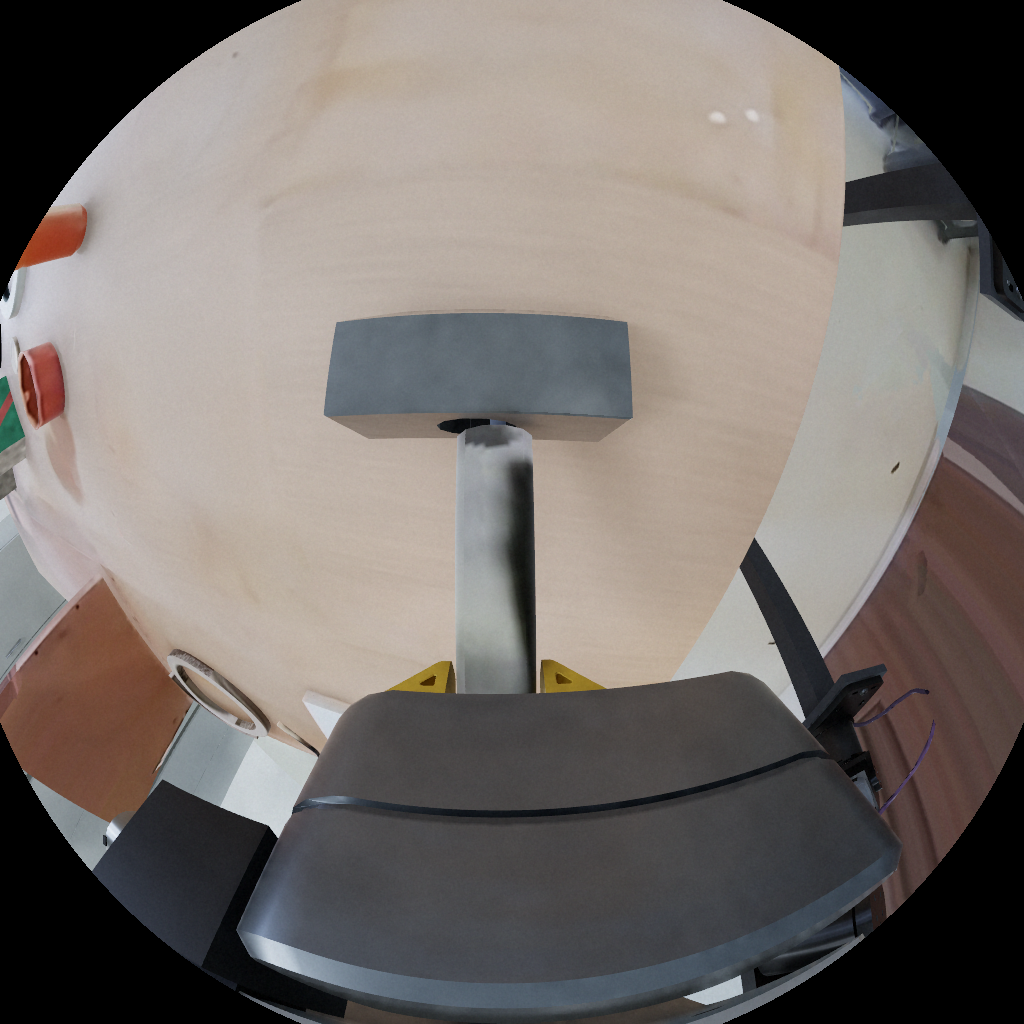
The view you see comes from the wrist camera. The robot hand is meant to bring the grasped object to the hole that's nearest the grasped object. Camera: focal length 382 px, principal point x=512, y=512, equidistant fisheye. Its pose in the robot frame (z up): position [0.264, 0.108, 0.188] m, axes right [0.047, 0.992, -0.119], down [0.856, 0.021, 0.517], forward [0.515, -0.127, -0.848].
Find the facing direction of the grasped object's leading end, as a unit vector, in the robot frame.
[-0.75, -0.04, -0.66]

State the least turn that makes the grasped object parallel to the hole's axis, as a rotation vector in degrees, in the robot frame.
[1, 11, -2]

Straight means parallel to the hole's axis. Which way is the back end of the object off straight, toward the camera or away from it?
Toward the camera, by 11.0°.

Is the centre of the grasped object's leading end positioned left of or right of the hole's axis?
right

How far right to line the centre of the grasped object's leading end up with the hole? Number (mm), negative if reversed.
-6.5

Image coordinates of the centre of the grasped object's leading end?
x=494, y=438

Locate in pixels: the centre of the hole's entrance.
x=477, y=427

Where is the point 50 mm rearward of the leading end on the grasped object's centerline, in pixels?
x=492, y=581

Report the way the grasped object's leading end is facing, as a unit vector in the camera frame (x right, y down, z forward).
[0.00, -0.98, 0.18]

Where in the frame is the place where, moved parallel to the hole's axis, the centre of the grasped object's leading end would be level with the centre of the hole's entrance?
x=495, y=427
